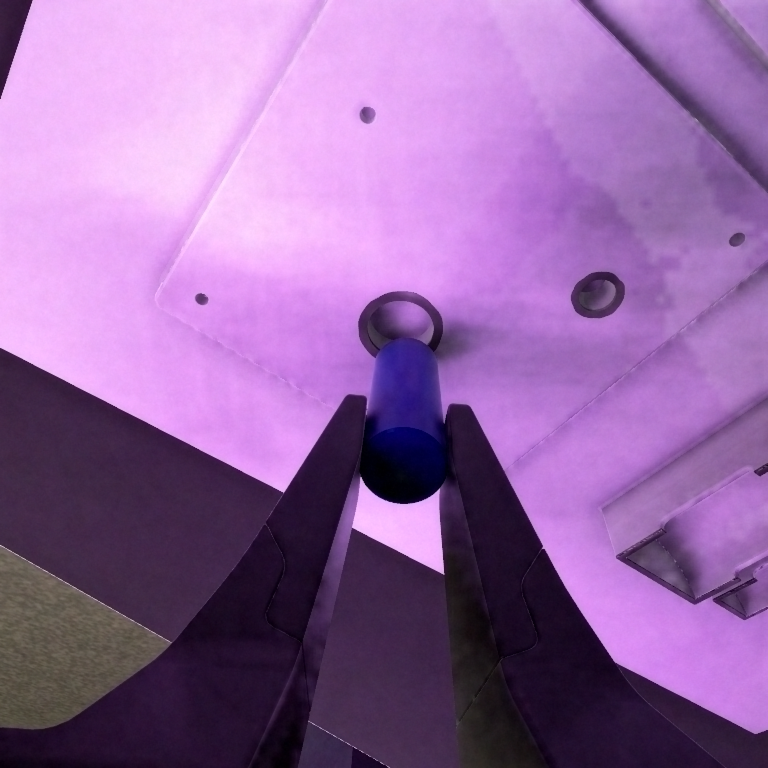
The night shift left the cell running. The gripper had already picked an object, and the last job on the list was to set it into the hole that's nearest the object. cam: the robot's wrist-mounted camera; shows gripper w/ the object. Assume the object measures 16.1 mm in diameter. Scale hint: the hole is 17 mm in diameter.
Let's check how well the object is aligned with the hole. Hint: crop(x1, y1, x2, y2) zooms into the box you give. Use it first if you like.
crop(230, 220, 620, 610)
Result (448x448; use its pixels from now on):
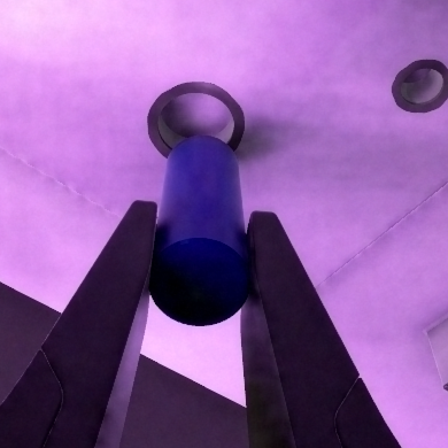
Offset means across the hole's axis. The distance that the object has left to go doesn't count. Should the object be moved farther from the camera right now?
No
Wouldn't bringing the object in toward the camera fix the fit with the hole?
Yes
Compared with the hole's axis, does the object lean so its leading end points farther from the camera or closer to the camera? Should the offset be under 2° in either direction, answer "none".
Farther
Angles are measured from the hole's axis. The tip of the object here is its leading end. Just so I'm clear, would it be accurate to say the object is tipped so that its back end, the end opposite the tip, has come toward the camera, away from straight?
Yes
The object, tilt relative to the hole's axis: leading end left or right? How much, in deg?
0°
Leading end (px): [202, 168]
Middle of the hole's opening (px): [195, 126]
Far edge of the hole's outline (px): [194, 158]
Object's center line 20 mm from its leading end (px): [201, 206]
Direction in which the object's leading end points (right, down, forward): [0.04, -0.39, 0.92]
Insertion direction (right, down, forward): [0.04, -0.60, 0.80]
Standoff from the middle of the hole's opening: 8 mm
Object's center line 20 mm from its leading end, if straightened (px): [200, 227]
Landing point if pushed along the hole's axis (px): [202, 149]
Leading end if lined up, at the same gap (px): [194, 145]
